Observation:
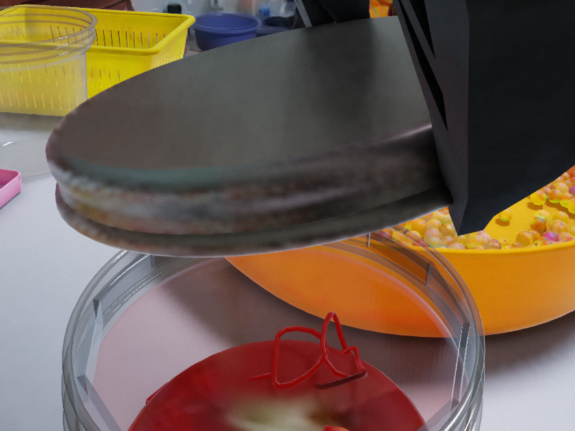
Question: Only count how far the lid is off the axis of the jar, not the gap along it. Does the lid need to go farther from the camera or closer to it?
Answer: Closer to the camera, by 2.2 mm.

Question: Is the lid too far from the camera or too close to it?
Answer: Too far from the camera, by 2.2 mm.

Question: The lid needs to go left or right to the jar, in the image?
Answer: Left

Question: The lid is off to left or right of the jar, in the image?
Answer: Right

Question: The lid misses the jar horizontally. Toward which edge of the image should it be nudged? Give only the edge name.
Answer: left

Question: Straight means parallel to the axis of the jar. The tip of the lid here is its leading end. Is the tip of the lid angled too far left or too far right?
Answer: Too far right

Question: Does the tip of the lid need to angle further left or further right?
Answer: Further left

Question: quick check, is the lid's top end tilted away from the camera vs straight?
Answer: yes

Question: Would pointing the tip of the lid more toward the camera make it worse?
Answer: Yes

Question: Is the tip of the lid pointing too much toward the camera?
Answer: Yes
